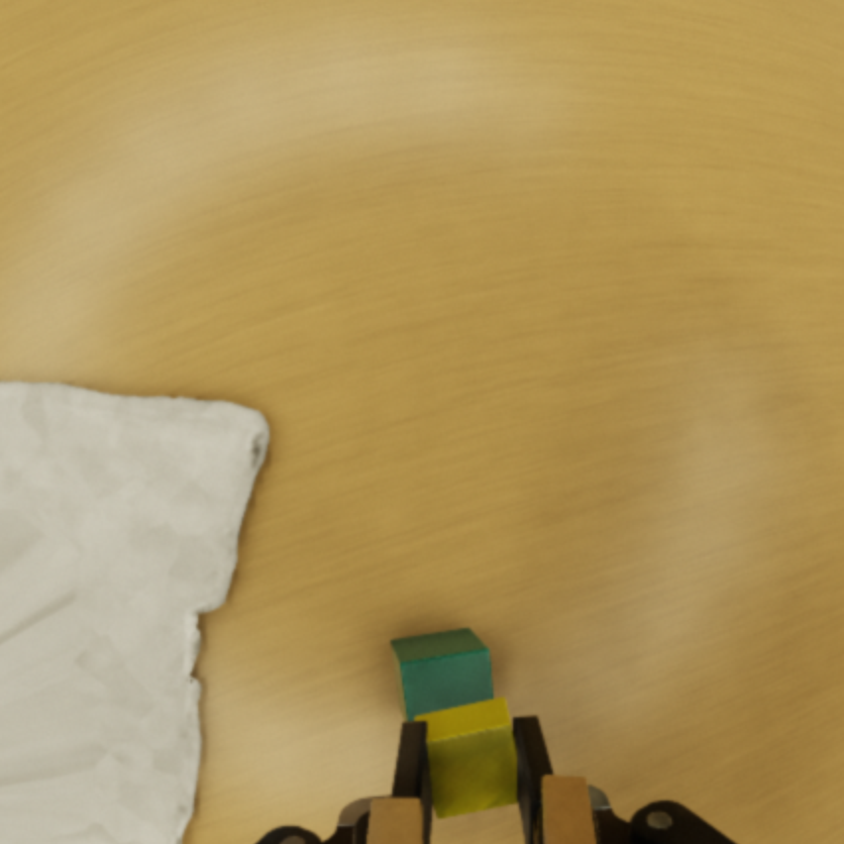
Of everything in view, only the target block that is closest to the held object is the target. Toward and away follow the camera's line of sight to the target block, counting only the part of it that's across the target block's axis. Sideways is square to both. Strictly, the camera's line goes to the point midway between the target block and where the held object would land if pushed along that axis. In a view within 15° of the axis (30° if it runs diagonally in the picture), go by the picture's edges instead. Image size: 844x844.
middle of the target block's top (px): (449, 695)
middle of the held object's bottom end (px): (469, 743)
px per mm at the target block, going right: 3.1
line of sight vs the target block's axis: 24°
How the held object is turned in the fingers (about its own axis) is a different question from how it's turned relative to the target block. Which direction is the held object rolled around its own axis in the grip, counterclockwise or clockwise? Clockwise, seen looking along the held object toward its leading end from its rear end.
counterclockwise
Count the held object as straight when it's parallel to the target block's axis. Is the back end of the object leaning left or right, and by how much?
Left, 13°
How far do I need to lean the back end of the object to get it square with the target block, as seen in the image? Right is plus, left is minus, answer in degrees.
13°
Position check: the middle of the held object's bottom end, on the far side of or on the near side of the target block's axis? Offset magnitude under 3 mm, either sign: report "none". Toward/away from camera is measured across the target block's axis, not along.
far side
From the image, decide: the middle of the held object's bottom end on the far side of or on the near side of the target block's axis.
far side
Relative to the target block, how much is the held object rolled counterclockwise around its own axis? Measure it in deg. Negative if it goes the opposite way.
9
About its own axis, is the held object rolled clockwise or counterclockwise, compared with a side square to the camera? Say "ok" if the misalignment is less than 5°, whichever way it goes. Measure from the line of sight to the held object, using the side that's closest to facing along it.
counterclockwise
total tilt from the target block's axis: 13°
